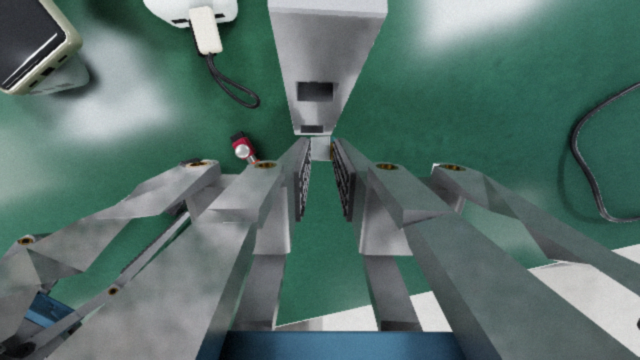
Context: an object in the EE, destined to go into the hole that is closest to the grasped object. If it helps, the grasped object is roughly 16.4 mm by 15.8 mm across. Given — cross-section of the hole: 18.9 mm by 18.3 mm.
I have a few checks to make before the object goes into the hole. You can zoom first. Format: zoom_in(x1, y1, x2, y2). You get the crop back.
zoom_in(270, 90, 370, 190)
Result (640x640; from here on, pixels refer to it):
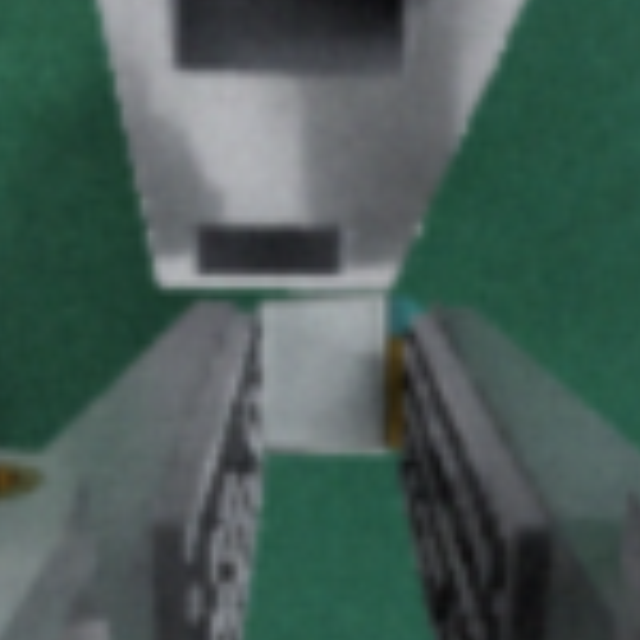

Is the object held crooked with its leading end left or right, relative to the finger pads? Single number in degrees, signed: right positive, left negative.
-2

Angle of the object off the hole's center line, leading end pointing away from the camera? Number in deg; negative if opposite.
-10

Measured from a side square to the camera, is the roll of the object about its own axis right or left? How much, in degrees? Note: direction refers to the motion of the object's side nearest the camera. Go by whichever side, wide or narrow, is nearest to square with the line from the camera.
Left, 14°

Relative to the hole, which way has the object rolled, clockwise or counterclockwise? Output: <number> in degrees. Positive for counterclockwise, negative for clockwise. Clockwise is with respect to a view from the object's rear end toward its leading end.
+20

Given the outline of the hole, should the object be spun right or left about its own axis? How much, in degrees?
Right, 20°

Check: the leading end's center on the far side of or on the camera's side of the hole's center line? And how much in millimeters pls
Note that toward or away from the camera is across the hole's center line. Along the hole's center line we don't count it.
Unclear from this view: somewhere between 7.0 mm to the camera's side and 3.0 mm to the far side. I'd look again from closer, or from another side.
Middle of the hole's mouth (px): (272, 252)
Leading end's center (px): (343, 301)
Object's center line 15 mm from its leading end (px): (346, 432)
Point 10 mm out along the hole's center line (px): (273, 335)
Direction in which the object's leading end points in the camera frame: [-0.03, -0.99, -0.13]
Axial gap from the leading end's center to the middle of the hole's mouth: 7.4 mm
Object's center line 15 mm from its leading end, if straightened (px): (345, 430)
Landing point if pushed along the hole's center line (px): (342, 238)
